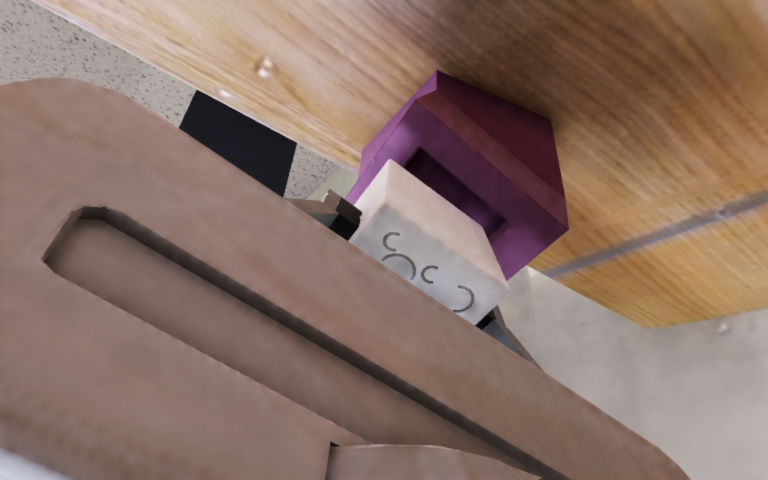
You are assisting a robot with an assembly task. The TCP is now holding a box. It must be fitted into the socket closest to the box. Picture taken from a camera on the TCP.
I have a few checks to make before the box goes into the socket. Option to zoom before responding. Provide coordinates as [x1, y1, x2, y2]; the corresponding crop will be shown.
[310, 40, 620, 350]
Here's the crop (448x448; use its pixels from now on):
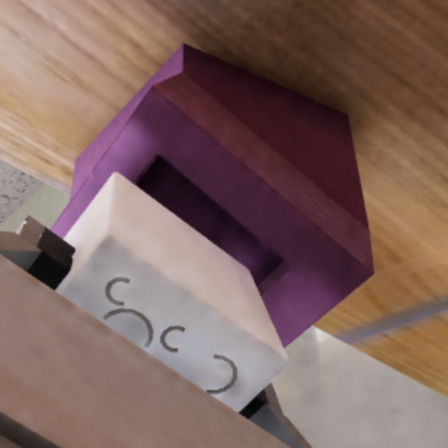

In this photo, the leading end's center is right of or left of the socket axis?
left

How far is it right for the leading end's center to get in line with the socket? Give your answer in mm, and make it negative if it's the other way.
8.3

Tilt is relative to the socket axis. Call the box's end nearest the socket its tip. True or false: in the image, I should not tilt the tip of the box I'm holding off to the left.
True

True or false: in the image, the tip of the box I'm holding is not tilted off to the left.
False

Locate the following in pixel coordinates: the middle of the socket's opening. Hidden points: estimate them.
(170, 268)

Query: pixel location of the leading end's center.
(132, 283)

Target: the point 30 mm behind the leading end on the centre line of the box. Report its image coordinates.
(132, 330)

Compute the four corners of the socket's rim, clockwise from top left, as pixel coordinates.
(156, 152), (292, 267), (182, 368), (65, 270)

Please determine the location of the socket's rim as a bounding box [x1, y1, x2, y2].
[65, 152, 292, 368]

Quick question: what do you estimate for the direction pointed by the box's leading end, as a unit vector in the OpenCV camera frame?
[0.04, -0.43, 0.90]

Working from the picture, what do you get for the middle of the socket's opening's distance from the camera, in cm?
19.9 cm

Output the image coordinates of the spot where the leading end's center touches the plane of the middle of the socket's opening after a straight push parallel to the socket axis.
(146, 264)

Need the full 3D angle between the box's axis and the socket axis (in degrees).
18°
